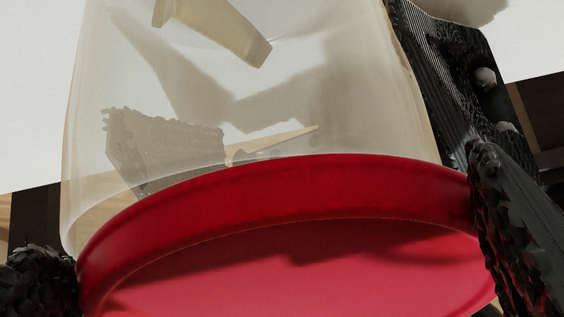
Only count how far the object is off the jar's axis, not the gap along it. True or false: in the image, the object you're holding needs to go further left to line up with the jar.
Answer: True
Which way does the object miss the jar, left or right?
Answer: right
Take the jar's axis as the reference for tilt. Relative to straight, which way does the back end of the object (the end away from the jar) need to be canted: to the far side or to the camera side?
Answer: Far side
